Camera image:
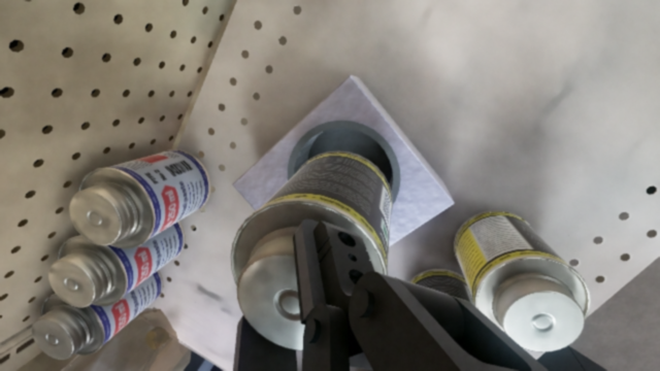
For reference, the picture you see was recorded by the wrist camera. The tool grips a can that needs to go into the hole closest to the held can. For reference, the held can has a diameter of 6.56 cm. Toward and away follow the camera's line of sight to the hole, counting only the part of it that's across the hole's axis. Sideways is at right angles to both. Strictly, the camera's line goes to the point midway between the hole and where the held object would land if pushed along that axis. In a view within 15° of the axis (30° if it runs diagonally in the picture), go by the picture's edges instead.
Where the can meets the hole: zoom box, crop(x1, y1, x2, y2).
crop(240, 90, 500, 350)
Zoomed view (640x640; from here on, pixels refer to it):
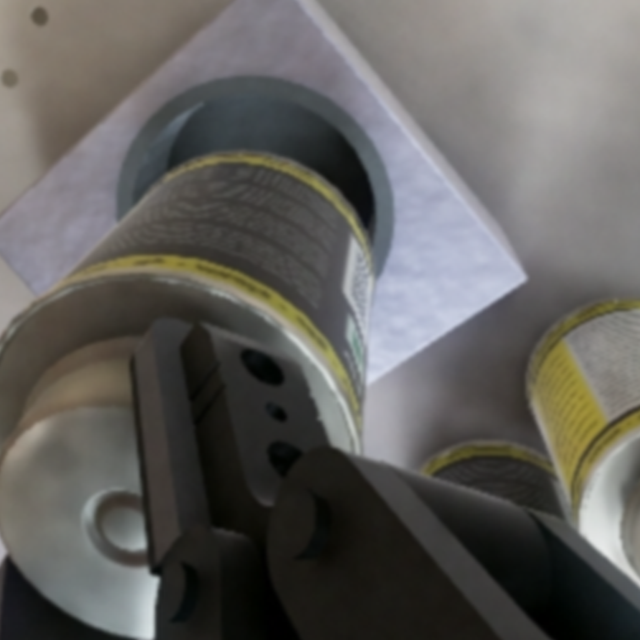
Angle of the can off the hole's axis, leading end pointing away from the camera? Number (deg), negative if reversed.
-3
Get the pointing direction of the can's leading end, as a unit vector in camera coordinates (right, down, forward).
[0.21, -0.33, 0.92]
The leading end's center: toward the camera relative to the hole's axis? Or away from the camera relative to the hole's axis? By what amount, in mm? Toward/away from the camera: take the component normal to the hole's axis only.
4.5 mm away
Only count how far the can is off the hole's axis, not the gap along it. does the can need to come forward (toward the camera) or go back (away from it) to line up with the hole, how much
forward, 4.5 mm
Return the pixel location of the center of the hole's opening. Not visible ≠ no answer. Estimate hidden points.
[250, 217]
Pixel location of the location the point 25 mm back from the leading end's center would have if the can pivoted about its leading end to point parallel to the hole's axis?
[228, 309]
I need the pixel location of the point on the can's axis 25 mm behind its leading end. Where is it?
[226, 315]
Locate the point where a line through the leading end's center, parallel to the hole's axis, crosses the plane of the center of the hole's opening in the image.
[262, 240]
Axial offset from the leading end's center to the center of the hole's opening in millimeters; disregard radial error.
29.9 mm
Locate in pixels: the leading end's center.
[246, 273]
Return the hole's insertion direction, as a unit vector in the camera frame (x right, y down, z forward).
[0.19, -0.28, 0.94]
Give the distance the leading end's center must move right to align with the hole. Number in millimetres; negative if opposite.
-6.2
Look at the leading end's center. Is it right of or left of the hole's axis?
right
